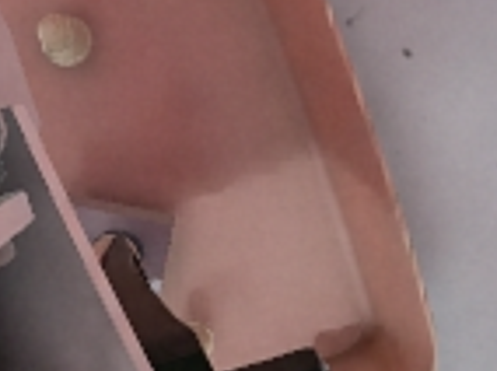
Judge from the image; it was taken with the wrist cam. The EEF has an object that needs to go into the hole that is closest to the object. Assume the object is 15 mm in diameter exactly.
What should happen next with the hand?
It's lined up and straight, so push it straight in.

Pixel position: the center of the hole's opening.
[117, 255]

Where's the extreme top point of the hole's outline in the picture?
[117, 229]

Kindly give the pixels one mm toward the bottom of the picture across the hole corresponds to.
3.1

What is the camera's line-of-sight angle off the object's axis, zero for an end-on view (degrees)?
14.9 deg

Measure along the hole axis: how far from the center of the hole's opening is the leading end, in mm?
Unclear from nearly end-on: probably 0 to 21 mm. A side view would settle it.

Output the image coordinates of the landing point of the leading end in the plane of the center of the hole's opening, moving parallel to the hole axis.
[116, 254]
